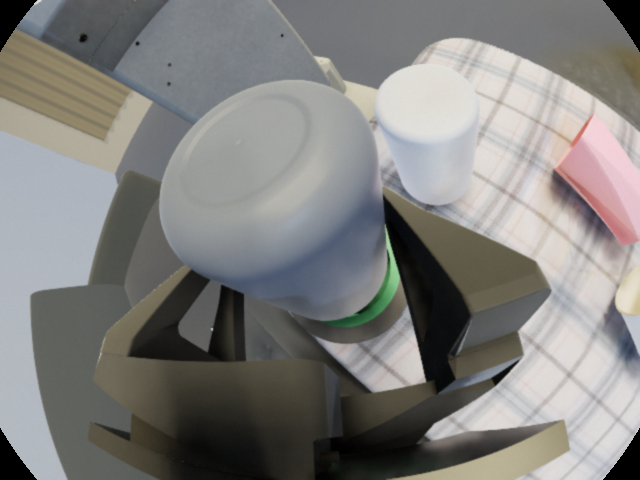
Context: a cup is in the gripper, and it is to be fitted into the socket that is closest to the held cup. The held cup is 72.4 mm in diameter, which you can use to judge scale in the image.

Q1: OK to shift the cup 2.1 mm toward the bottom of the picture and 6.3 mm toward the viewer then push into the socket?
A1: Not yet. That move goes the wrong way. Tilt the cup's tail end 13° toward the bottom of the picture and 9° away from the viewer, pivoting on its leading end. Move the cup 2.1 mm toward the bottom of the picture and 6.3 mm away from the viewer. Then push it straight in.

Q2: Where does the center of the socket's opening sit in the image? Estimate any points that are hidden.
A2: [341, 267]

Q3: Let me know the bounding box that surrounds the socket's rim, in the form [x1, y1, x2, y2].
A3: [298, 219, 390, 317]

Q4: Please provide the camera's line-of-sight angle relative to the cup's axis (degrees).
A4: 22°

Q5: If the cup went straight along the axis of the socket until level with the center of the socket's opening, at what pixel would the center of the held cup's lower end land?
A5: [349, 266]
